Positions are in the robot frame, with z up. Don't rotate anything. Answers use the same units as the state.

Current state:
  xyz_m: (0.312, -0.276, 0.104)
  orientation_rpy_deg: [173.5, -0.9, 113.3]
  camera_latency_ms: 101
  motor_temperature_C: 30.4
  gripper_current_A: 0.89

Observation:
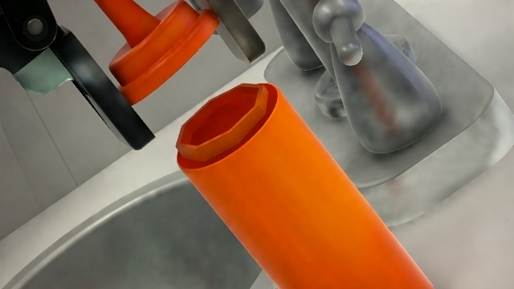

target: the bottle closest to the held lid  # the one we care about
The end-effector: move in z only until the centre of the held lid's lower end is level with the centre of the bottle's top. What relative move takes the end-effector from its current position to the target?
(0.000, 0.000, -0.019)

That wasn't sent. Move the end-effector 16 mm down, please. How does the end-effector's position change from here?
(0.000, 0.000, -0.016)
